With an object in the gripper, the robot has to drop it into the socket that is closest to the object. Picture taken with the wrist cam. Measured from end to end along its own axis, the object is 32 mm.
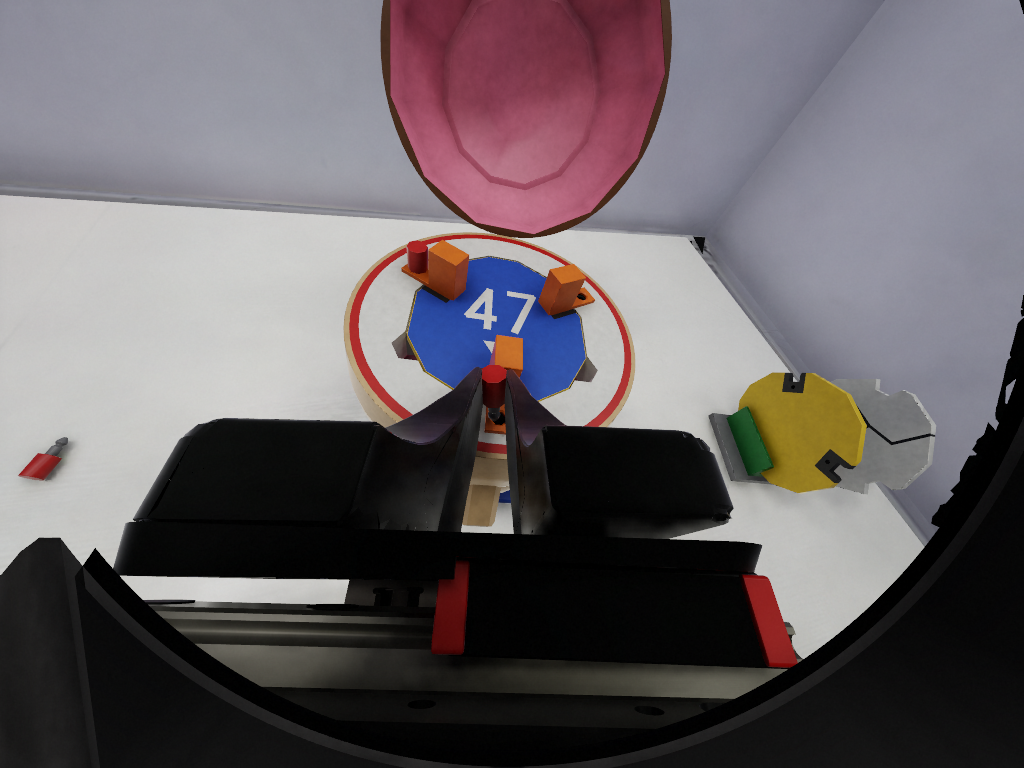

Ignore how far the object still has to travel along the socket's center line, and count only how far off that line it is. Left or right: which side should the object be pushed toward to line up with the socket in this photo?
right
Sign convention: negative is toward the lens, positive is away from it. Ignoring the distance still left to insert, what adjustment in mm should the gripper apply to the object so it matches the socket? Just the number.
4
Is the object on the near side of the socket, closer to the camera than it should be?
Yes
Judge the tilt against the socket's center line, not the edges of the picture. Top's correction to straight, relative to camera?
11° toward the camera.
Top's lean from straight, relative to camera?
11° away from the camera.
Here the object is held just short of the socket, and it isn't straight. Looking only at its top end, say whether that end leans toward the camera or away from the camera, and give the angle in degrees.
Away from the camera, 11°
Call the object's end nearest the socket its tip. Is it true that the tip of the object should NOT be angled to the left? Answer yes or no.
no
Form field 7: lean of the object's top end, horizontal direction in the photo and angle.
Left, 14°
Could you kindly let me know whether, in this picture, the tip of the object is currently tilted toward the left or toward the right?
The tip is tilted toward the right.
